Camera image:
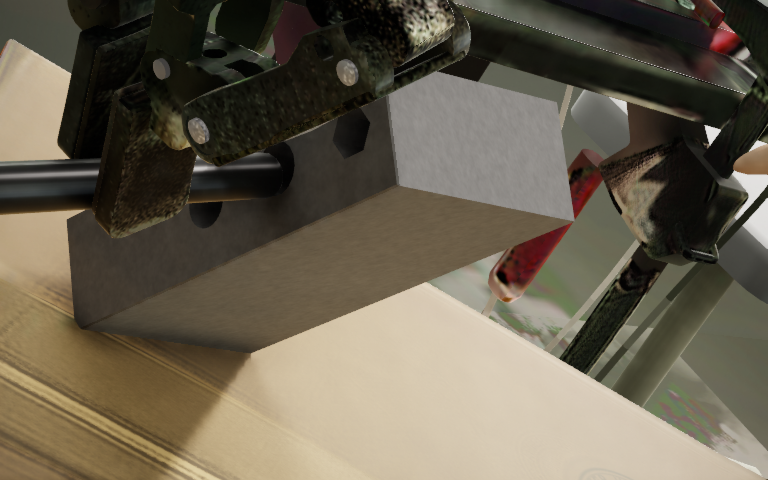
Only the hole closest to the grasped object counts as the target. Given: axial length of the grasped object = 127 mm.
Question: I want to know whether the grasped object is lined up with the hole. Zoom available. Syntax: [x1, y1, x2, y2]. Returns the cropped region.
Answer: [120, 100, 320, 300]
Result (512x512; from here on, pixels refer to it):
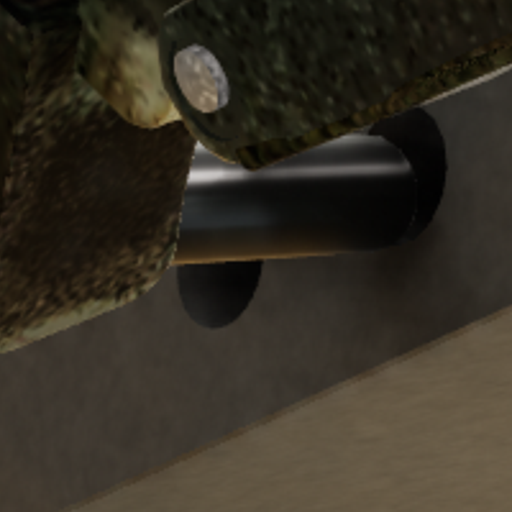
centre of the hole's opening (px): [399, 175]
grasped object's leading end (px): [379, 192]
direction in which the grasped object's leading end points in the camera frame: [0.55, -0.05, 0.83]
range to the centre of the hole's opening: 53.5 cm
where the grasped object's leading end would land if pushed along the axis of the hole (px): [389, 194]
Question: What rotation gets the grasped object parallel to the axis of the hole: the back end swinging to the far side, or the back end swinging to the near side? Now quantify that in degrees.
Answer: 15° to the far side
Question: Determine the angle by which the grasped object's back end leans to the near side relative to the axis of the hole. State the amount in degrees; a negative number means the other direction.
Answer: 15
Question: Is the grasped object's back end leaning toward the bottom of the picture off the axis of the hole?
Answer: yes
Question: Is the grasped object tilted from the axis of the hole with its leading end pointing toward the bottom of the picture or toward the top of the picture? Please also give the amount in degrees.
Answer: 8° up
